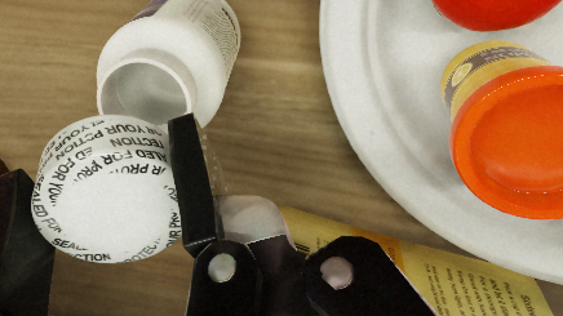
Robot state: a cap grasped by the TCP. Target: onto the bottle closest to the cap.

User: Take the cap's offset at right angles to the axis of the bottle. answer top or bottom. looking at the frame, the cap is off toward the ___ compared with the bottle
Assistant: bottom

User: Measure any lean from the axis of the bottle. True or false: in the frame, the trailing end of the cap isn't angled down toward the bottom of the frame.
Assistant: False

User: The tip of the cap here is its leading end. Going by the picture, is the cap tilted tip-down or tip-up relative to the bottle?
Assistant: tip-up

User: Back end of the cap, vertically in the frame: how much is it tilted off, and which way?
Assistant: 13.6°, down

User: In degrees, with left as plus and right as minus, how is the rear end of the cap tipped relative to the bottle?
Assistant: -16.9°

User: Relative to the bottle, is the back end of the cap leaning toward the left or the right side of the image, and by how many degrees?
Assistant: Toward the right side, 16.9 degrees
